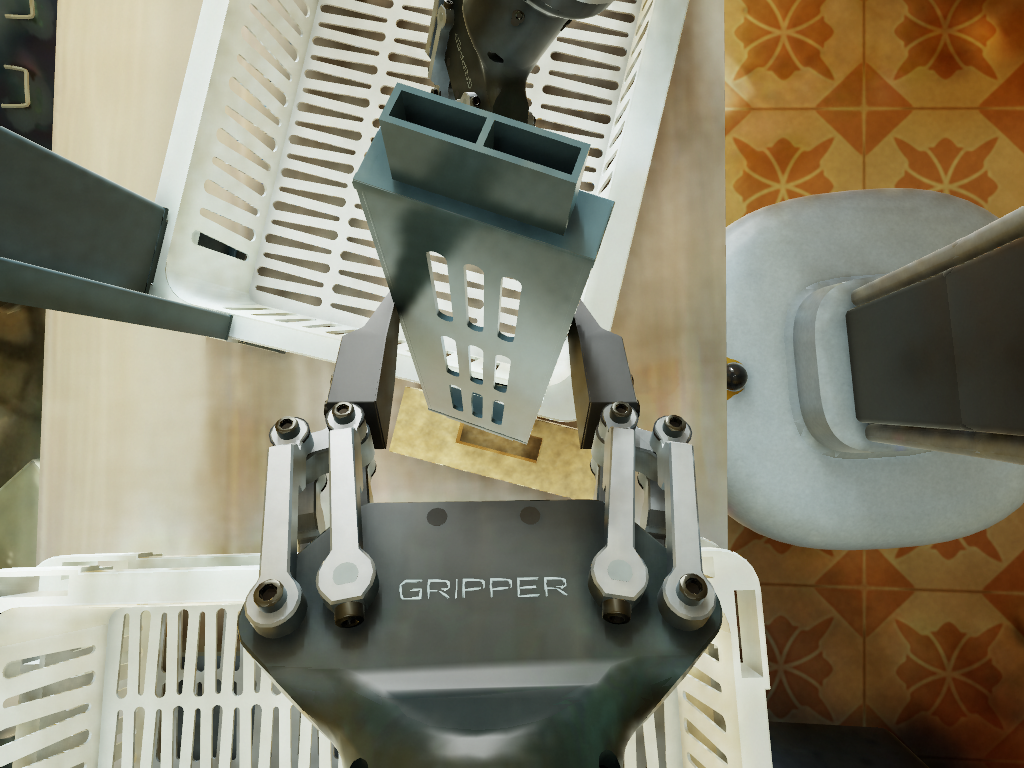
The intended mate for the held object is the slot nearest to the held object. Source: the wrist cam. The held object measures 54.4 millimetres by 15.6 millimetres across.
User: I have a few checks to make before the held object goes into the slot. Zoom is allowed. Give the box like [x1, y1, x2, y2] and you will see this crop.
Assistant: [350, 260, 760, 670]
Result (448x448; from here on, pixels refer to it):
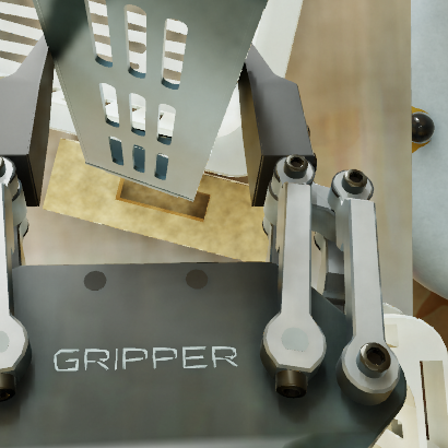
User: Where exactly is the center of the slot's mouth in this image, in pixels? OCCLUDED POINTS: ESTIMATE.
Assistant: [162, 197]
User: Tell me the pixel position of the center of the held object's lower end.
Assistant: [144, 176]
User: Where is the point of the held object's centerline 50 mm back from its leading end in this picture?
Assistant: [144, 149]
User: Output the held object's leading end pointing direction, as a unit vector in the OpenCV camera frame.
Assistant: [-0.05, 0.29, 0.96]
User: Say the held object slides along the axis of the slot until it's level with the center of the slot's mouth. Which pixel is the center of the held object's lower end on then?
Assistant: [155, 173]
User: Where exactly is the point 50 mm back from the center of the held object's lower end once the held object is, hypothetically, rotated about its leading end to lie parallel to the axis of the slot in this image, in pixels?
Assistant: [133, 179]
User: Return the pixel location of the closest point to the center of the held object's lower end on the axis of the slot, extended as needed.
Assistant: [153, 204]
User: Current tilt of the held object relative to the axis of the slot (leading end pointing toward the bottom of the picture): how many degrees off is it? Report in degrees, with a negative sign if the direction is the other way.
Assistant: 15
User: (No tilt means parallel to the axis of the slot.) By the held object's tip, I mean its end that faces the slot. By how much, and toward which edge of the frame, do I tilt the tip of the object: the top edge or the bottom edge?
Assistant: 15° toward the top edge
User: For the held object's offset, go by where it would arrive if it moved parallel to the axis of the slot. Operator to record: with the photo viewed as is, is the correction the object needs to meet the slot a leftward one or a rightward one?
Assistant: Rightward
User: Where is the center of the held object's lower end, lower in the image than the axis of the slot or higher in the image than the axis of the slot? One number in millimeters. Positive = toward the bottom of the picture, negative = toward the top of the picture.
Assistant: -14
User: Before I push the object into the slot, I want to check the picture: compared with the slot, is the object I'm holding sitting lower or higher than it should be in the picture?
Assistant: higher
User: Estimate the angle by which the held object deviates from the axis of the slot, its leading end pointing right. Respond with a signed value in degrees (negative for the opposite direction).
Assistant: -6
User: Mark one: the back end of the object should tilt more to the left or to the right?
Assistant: left
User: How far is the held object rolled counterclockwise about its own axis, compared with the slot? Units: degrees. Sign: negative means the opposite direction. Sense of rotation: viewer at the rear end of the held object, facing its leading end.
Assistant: -5
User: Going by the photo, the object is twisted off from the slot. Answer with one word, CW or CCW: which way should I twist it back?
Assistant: CCW
